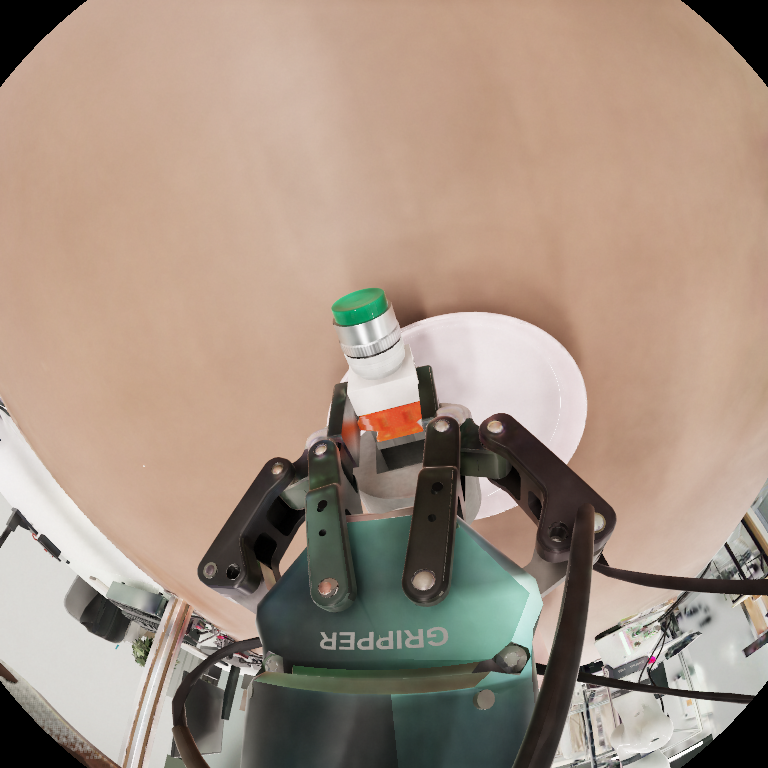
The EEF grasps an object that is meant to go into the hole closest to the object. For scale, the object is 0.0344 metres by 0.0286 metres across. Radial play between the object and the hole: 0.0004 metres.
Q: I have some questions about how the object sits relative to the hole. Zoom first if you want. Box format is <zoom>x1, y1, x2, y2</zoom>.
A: <zoom>220, 170, 540, 490</zoom>
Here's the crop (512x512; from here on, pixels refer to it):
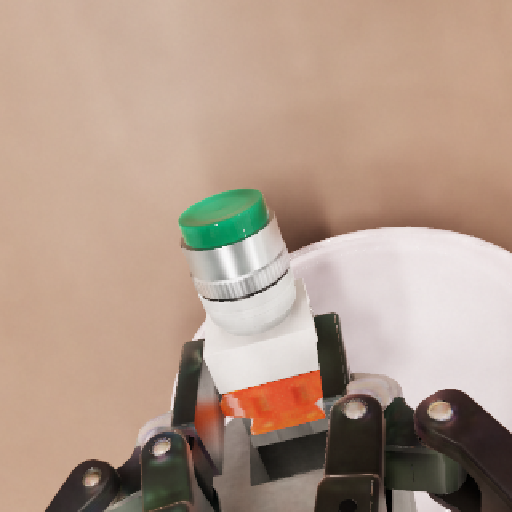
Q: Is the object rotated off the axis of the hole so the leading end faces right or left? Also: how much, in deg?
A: 0 degrees
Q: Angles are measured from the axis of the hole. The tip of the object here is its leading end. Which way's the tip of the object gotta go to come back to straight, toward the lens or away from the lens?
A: Toward
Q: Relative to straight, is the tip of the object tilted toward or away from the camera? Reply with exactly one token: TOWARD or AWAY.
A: AWAY
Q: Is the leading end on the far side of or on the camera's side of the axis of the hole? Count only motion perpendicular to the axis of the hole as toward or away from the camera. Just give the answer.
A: far side
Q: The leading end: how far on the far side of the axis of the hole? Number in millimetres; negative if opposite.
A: +5
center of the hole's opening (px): (299, 444)
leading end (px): (295, 427)
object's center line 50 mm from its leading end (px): (254, 307)
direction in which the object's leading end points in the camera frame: [0.27, 0.78, 0.56]
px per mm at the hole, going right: 3.0
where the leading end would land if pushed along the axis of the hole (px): (298, 435)
